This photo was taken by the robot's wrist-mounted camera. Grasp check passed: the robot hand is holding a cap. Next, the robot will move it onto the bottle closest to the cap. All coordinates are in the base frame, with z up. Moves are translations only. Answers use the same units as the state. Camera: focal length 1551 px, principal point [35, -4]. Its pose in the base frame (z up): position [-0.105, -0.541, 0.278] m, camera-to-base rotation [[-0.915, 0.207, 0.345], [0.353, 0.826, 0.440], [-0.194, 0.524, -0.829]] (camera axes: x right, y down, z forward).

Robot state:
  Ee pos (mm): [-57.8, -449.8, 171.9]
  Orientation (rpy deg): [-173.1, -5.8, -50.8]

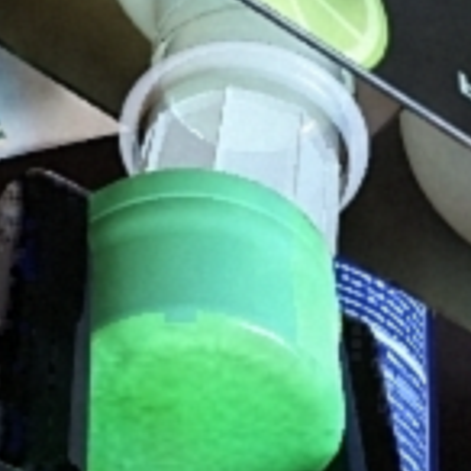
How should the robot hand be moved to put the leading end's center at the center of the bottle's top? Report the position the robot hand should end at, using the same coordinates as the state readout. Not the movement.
[-58.3, -443.1, 160.9]
